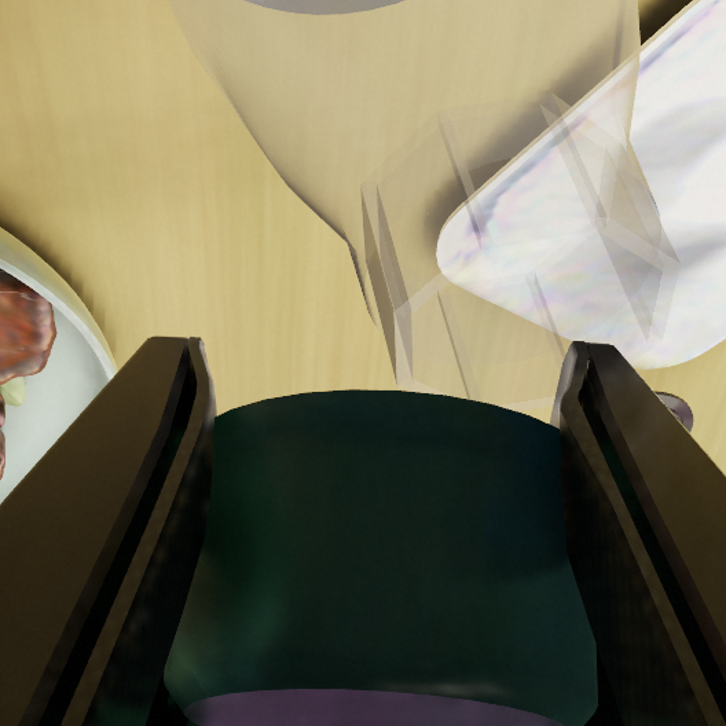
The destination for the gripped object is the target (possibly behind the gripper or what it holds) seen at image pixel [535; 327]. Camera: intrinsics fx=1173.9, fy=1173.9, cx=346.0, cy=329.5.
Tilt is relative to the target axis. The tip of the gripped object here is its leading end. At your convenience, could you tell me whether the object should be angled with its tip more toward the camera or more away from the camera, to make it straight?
Away

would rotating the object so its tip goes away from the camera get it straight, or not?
yes

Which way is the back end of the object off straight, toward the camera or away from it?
Away from the camera, by 9°.

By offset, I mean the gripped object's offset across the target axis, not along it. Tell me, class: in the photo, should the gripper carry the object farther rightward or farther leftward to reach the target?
It should carry it farther rightward.

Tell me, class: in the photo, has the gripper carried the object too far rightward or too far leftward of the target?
It has carried it too far leftward.

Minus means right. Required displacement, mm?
-14.6 mm

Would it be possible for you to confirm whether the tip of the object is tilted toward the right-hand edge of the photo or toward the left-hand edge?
It is tilted toward the right-hand edge.

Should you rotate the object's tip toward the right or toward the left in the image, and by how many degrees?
Toward the left, 16°
